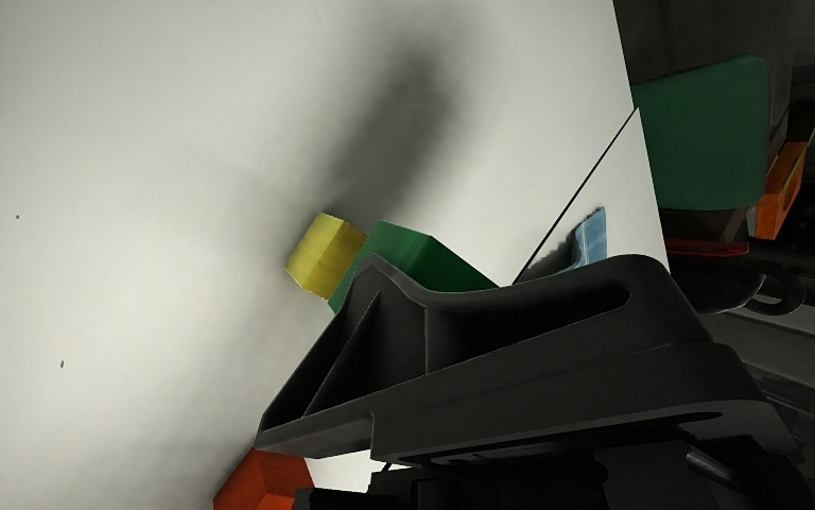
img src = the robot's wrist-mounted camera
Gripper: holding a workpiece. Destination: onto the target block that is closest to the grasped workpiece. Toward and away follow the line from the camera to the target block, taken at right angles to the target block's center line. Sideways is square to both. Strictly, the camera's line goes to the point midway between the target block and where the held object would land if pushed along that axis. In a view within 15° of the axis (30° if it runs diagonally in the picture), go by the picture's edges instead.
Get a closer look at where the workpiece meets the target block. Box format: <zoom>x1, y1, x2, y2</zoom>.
<zoom>210, 160, 470, 420</zoom>
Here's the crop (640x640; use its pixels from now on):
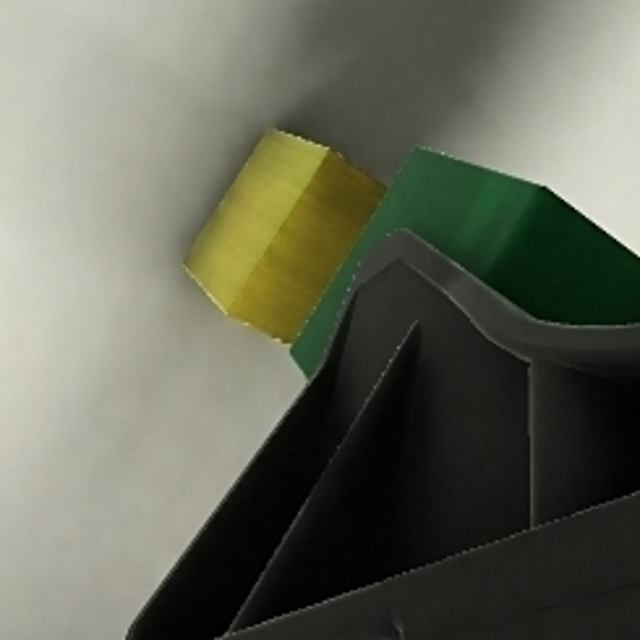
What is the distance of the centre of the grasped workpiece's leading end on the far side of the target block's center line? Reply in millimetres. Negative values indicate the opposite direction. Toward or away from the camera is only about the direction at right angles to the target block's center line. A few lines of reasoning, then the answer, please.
Leading end at (441, 299), target block at (352, 273)
Gap along the axis ≈ 48.9 mm
Pushed straight on, it lands at (351, 247)
Its miss has a component of 15.0 px to the near side
Scale that way ≈ 3.25 px/mm
Offset = 15.0 / 3.25 = 4.6 mm
So: -4.6
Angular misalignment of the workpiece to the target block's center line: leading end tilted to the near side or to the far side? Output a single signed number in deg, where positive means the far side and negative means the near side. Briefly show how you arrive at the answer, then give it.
Leading end at (441, 299)
10 mm back along its center line: (461, 313)
If it were straight, that would be at (465, 313)
The difference has a component of 2.9 px to the near side
At about 3.79 px/mm, that's 2.9 / 3.79 = 0.8 mm
Its back end leans asin(0.8 / 10) = 5° that way, so its leading end points to the far side
So: 5
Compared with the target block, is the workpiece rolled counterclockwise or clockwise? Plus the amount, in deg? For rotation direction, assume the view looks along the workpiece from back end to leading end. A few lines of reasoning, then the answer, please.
Across its leading end, its midline runs from (382, 398) to (500, 203)
Matched to the target block, that would run from (380, 397) to (501, 204)
So it's rolled about 1° counterclockwise
So: 1° counterclockwise
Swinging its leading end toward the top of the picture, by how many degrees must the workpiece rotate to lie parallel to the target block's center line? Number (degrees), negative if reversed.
-3
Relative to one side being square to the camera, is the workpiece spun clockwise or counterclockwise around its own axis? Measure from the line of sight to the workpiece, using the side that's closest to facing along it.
Counterclockwise
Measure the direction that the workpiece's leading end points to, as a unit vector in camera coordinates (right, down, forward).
[-0.47, -0.22, 0.85]
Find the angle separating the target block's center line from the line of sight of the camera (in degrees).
29
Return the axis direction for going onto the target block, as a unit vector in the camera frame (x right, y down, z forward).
[-0.55, -0.22, 0.81]
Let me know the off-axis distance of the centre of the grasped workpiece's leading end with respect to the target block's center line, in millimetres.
7.5
